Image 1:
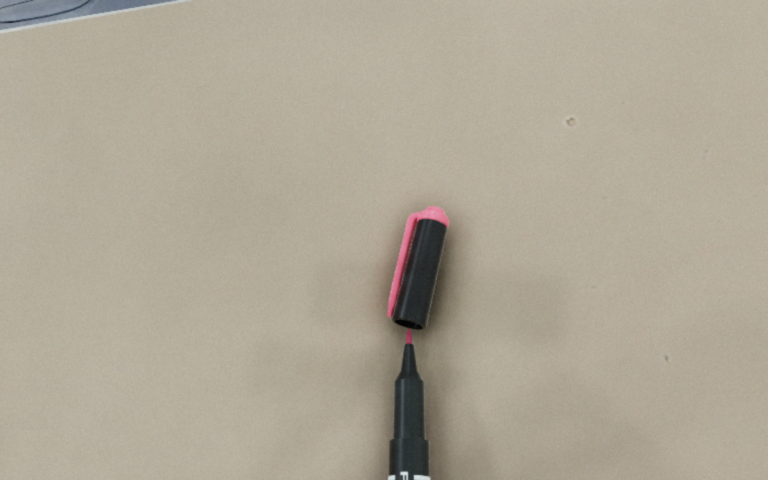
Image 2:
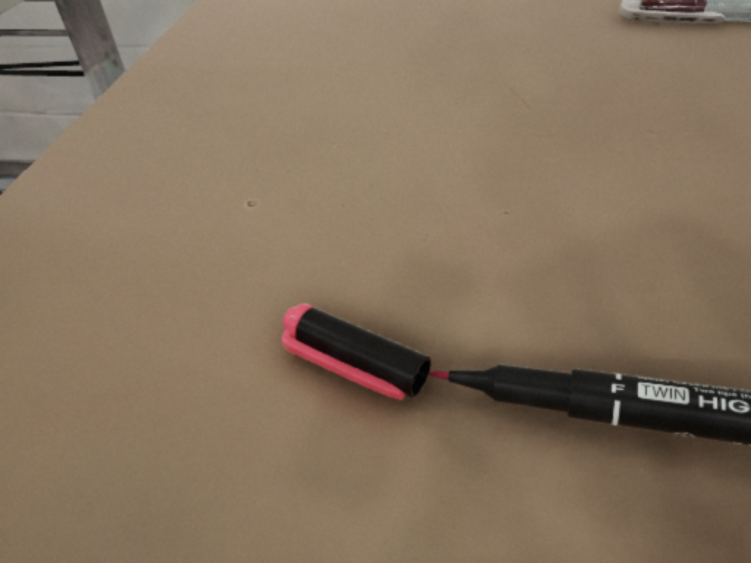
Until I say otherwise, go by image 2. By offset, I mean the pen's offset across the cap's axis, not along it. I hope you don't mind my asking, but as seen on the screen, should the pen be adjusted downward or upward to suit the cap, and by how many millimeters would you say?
Downward, 1.6 mm
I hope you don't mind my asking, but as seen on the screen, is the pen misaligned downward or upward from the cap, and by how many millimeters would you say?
Upward, 1.6 mm
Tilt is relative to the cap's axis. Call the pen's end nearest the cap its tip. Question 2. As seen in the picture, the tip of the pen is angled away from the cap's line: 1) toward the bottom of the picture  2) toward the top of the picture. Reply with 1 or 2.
1
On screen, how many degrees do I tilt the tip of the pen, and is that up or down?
16°, up
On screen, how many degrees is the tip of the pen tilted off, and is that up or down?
16°, down
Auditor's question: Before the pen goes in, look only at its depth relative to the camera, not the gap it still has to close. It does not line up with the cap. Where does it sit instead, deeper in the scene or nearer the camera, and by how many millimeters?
Nearer the camera, 1.4 mm
